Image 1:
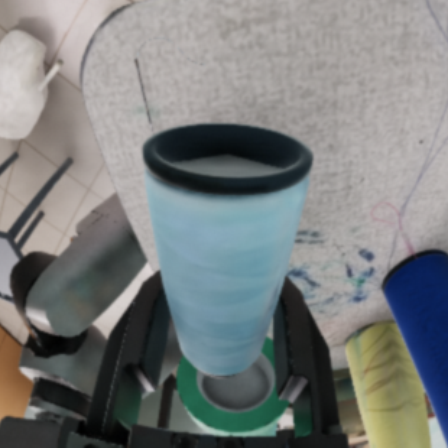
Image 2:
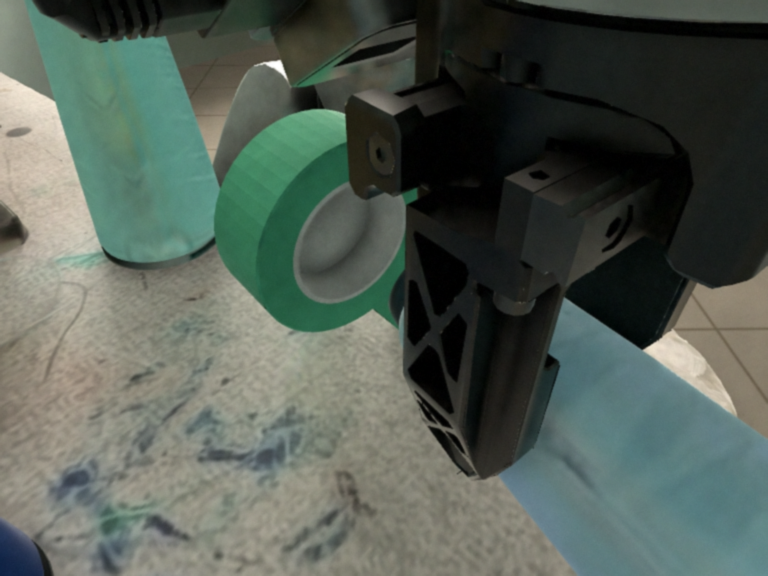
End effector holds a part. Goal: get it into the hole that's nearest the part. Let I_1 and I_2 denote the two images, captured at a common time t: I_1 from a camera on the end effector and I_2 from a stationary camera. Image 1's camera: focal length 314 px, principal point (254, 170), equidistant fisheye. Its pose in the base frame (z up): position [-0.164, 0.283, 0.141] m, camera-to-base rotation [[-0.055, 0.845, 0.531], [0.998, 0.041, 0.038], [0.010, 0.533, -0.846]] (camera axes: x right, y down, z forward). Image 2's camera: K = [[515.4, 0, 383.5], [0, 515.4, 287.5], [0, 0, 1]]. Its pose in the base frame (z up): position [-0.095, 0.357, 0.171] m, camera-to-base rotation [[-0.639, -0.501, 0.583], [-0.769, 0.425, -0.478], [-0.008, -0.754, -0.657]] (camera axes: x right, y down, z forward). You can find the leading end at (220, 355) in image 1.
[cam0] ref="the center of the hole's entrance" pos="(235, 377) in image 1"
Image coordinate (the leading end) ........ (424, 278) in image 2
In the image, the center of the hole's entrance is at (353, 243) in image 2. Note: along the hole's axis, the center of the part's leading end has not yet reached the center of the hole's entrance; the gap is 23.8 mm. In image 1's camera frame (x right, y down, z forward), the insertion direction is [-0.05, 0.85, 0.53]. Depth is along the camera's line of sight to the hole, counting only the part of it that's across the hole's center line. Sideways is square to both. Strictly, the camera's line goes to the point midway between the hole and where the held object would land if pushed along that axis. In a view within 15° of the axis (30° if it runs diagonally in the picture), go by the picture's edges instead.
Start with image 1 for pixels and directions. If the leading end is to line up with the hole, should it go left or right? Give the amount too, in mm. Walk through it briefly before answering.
Leading end at (220, 355), hole at (235, 377)
Gap along the axis ≈ 23.8 mm
Pushed straight in, it lands at (222, 371)
Its miss has a component of 13.6 px left
Scale that way ≈ 1.82 px/mm
Offset = 13.6 / 1.82 = 7.5 mm
Final answer: right, 7.5 mm

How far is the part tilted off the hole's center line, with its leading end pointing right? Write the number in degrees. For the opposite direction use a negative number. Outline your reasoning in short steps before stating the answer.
Leading end at (220, 355)
50 mm back along its center line: (222, 286)
If it were straight, that would be at (217, 301)
The difference has a component of 4.9 px right
At about 2.63 px/mm, that's 4.9 / 2.63 = 1.9 mm
Its tail end leans asin(1.9 / 50) = 2° that way, so its leading end points left
Final answer: -2

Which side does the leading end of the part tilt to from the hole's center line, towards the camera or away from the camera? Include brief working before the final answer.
If it were straight, the part would be seen about 24° from end-on
It's seen about 33° from end-on
Its tail end leans 33 - 24 = 9° away from the camera, so its leading end points towards the camera
Final answer: towards

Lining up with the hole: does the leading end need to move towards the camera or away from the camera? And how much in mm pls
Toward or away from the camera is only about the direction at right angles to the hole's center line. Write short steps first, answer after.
Image 1: leading end at (220, 355), hole at (235, 377)
Image 2: leading end at (424, 278), hole at (353, 243)
Let g be the gap along the axis, d the offset away from image 1's camera, and s the offset to the right in image 1
s ≈ -7.5 mm
In image 1 it looks 11.0 mm out along the axis: 0.34 g + 0.94 d + 0.06 s = 11.0
In image 2 it looks 22.6 mm out along the axis: 0.75 g + 0.54 d - 0.38 s = 22.6
Solving: g = 23.7 mm, d = 3.6 mm
Final answer: towards, 3.6 mm
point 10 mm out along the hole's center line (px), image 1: (236, 370)
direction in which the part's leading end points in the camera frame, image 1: [-0.08, 0.92, 0.39]
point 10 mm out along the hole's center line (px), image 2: (374, 258)
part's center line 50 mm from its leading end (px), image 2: (558, 405)
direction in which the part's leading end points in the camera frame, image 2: [-0.61, -0.62, 0.49]
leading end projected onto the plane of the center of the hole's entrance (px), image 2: (373, 241)

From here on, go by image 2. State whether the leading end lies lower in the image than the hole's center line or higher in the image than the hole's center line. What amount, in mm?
higher, 4.0 mm

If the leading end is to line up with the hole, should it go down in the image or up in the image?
down
